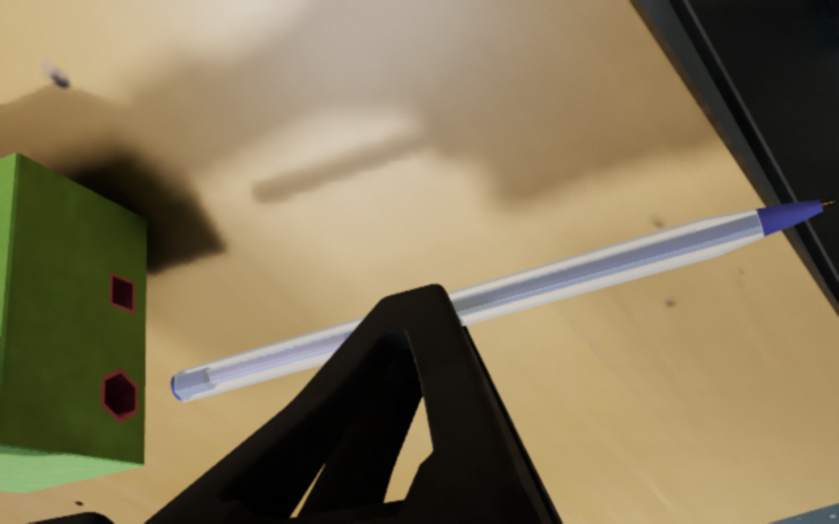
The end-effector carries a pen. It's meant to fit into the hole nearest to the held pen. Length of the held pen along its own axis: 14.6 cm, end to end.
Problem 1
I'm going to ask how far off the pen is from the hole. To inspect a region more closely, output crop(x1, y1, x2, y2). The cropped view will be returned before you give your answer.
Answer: crop(70, 250, 320, 500)
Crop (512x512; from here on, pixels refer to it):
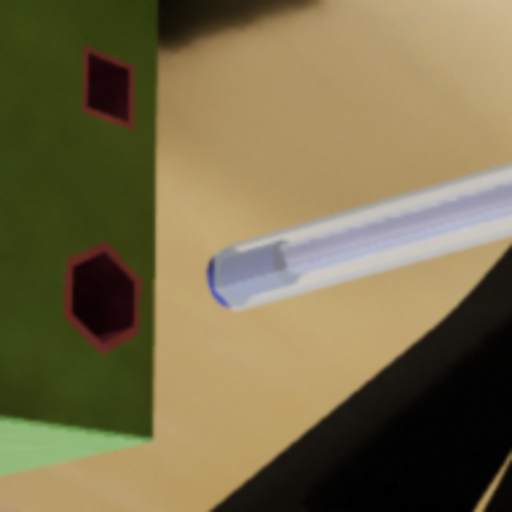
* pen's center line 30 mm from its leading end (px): (442, 221)
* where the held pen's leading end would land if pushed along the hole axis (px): (98, 316)
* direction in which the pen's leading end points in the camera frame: [-0.90, 0.28, 0.33]
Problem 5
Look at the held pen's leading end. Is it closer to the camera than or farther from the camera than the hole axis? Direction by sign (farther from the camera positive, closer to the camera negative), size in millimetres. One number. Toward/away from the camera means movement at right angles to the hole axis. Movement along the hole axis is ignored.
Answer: -2
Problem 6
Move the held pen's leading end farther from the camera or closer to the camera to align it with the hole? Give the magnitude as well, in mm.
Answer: farther, 2 mm
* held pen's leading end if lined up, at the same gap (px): (228, 264)
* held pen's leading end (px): (223, 283)
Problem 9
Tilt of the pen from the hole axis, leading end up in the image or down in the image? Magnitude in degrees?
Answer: down, 1°
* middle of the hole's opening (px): (103, 297)
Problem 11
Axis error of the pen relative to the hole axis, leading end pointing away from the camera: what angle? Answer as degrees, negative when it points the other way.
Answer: 0
